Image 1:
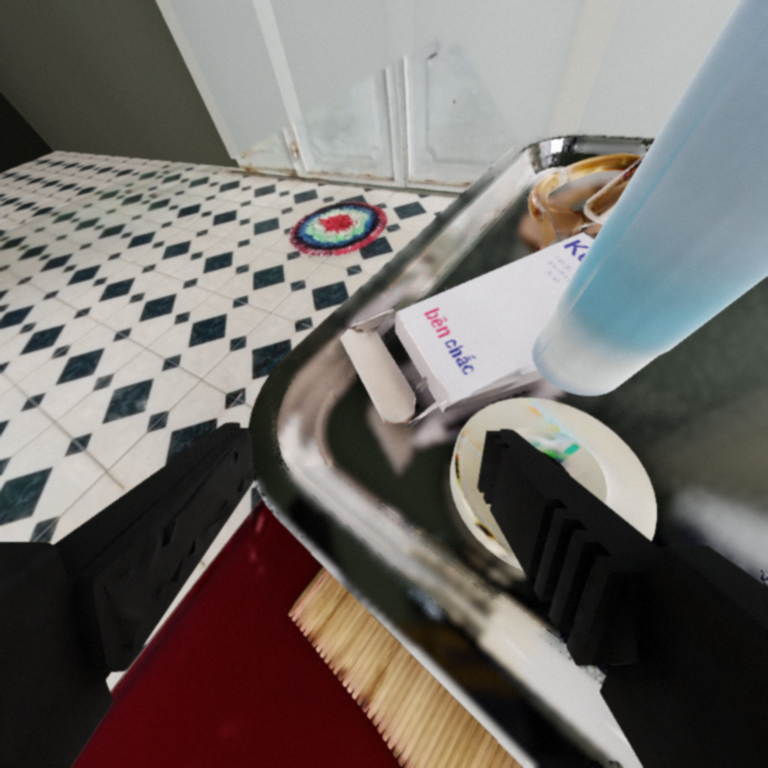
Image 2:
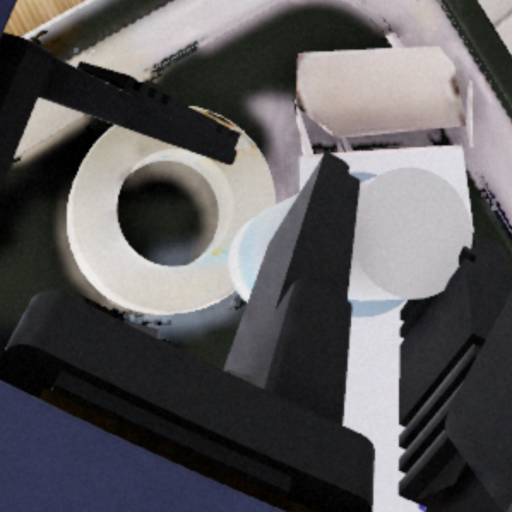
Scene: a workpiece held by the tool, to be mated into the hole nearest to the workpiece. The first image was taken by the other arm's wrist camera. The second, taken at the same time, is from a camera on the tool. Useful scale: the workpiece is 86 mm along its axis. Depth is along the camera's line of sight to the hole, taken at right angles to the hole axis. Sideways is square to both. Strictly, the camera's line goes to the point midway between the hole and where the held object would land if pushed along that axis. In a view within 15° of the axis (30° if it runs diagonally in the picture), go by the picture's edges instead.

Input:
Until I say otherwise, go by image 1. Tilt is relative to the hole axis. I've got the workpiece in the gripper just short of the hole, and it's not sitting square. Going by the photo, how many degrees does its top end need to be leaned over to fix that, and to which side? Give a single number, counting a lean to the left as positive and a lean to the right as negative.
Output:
4.1°
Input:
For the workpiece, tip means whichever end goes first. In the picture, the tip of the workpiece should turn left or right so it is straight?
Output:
right
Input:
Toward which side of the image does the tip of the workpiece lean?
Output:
Left
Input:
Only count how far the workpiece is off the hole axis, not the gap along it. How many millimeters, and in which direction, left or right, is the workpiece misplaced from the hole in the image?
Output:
12.1 mm, left
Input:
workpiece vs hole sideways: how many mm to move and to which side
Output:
12.1 mm, right
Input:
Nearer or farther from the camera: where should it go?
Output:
nearer
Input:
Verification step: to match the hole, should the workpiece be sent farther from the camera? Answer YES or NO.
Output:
NO
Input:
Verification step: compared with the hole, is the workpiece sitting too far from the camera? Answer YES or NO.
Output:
YES
